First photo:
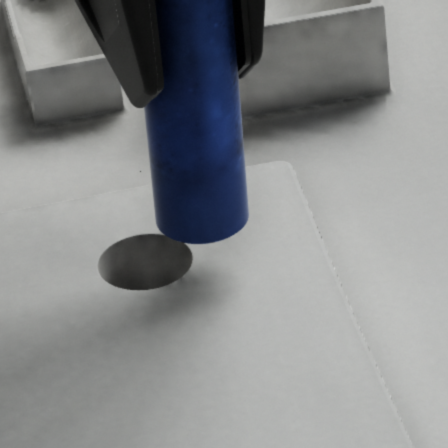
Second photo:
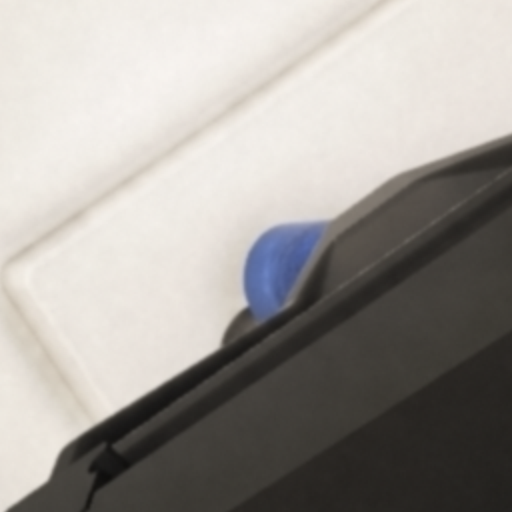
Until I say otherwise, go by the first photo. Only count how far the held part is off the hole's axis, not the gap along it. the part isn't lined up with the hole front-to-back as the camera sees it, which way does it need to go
back, away from the camera

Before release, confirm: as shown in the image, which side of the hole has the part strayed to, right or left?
Right
